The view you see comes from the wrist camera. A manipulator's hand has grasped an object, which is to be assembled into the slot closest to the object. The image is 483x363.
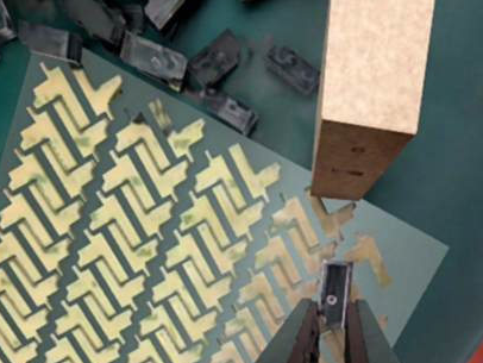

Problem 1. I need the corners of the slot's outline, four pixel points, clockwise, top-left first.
(332, 168), (364, 172), (362, 176), (330, 171)

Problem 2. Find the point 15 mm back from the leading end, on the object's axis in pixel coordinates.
(334, 309)

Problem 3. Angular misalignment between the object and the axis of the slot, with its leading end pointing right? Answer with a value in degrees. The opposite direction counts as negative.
-1

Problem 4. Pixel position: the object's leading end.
(338, 260)

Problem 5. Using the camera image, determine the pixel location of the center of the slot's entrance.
(347, 172)

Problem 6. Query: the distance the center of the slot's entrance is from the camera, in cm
10.1 cm

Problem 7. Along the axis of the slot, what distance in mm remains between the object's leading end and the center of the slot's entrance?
26.0 mm

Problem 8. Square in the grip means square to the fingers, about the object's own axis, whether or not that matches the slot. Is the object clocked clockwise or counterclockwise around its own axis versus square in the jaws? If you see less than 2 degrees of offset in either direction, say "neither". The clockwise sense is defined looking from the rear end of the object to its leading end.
clockwise

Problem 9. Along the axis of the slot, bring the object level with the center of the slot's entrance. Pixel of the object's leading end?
(347, 168)

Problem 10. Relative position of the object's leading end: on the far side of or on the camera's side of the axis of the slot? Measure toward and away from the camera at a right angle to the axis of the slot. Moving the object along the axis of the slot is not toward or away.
camera's side

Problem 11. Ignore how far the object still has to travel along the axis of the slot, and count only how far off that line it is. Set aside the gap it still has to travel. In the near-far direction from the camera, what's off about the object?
It's too near the camera.
